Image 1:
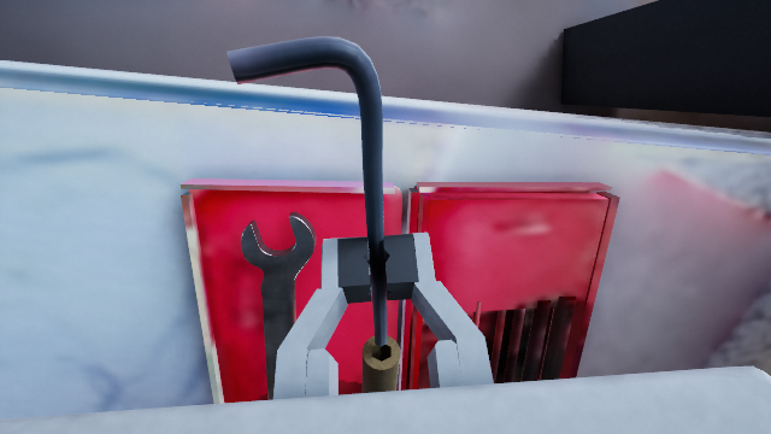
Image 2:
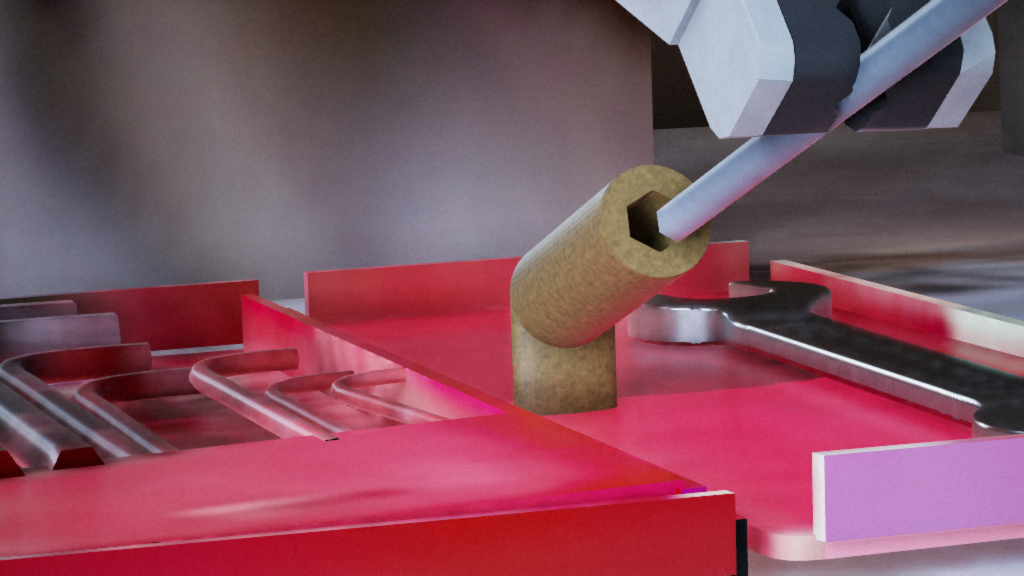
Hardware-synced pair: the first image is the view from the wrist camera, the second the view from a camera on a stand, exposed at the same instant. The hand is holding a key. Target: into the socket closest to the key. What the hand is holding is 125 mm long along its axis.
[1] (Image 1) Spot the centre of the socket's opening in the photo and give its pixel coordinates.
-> (381,351)

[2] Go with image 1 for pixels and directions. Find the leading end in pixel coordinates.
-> (381,340)

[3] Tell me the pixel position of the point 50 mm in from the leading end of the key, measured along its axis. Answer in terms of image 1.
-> (376,265)

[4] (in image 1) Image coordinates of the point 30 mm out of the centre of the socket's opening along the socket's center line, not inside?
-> (383,311)

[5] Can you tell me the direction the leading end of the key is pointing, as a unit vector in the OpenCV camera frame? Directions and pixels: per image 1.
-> [0.02, 0.75, 0.66]

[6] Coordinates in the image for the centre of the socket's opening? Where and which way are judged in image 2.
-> (656,220)

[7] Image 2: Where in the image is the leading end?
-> (674,221)

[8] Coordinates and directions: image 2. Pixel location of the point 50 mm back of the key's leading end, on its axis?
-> (829,106)

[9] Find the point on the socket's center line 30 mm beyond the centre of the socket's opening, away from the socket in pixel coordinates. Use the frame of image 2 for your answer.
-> (731,162)

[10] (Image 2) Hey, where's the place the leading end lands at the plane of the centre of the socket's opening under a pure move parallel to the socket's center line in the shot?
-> (660,233)

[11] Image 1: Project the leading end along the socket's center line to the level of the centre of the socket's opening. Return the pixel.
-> (380,347)

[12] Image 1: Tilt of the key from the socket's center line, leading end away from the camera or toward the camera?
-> Away

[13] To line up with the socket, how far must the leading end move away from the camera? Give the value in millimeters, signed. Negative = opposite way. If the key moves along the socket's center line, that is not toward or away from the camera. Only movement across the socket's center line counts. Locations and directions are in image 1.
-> -1.8

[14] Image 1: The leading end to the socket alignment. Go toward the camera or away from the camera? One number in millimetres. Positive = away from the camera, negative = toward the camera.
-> -1.8

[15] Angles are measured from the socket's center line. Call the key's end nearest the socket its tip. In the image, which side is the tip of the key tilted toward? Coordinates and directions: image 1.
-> Right

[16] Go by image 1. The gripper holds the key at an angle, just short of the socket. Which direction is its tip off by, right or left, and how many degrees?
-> Right, 3 degrees

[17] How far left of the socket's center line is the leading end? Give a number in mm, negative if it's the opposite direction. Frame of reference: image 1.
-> 0.5

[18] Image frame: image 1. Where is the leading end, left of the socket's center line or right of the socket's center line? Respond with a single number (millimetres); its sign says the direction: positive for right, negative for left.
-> -0.5

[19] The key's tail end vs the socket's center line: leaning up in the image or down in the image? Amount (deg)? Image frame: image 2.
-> Up, 2°

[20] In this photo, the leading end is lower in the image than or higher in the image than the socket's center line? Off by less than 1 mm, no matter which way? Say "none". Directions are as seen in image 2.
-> Lower
